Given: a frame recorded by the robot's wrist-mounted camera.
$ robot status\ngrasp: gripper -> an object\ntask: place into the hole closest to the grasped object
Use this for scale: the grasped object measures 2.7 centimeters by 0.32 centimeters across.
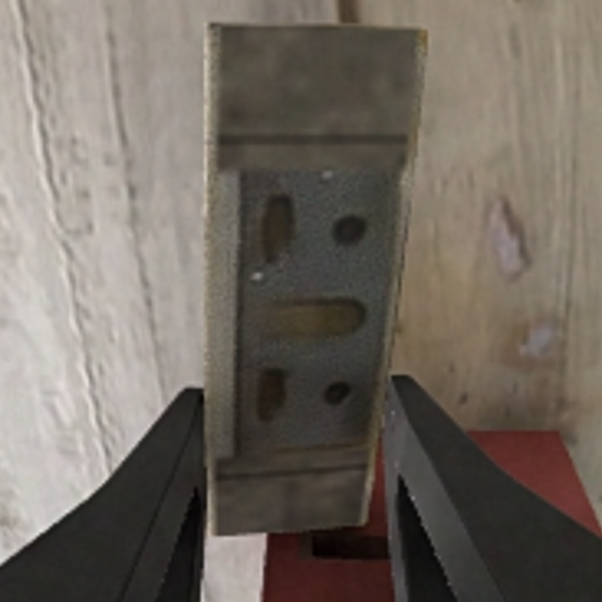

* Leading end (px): [286, 526]
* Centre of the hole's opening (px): [400, 548]
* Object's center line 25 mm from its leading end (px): [294, 412]
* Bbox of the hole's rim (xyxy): [311, 533, 489, 560]
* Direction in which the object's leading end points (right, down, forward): [-0.05, 0.93, 0.36]
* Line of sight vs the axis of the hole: 46 degrees
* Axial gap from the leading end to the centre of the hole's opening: 1.4 mm
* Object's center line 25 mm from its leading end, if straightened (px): [295, 406]
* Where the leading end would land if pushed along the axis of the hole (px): [286, 532]
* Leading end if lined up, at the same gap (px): [401, 542]

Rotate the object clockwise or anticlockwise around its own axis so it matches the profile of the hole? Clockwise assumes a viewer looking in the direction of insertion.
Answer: Clockwise

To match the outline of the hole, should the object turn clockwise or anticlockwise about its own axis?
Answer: Clockwise

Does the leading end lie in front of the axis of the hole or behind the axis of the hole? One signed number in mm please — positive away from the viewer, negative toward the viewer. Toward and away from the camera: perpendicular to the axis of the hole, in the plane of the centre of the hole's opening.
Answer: 0.8

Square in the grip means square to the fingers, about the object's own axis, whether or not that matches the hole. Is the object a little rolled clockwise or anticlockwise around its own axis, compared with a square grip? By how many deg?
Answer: 9 degrees anticlockwise

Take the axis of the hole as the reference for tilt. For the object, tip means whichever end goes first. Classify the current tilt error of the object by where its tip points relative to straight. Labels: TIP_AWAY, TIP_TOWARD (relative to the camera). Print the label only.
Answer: TIP_AWAY

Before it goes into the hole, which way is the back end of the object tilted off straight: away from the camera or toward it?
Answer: The back end is tilted 4° toward the camera.

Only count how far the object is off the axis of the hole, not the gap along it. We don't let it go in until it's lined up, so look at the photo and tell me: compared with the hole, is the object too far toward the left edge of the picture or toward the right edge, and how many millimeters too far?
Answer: Toward the left edge, 19.3 mm
